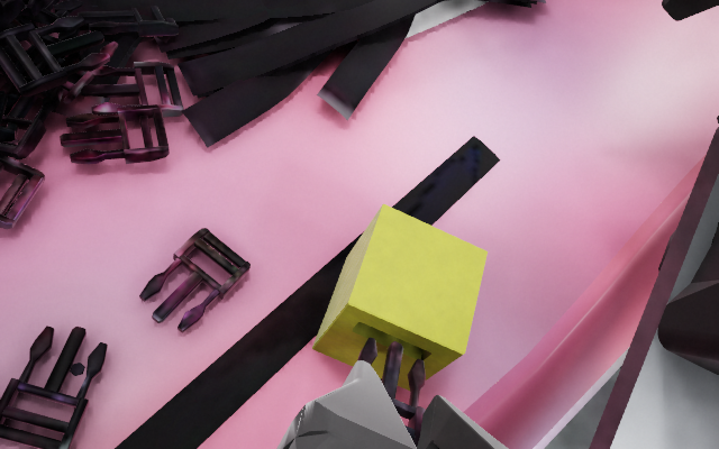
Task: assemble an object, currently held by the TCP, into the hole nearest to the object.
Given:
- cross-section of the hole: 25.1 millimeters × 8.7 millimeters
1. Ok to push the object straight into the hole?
Not yet. Swing the object's rear end 4 degrees left and 16 degrees farther from the camera, pivoting on its leading end. Move the object 1.8 mm left and 1.6 mm farther from the camera. Then slide it straight in.
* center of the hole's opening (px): [391, 342]
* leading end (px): [396, 345]
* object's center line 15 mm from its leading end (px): [389, 384]
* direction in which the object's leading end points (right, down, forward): [0.18, -0.61, 0.77]
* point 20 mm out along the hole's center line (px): [373, 401]
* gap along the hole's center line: 1.2 mm
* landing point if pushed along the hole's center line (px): [397, 341]
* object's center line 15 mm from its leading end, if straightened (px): [383, 389]
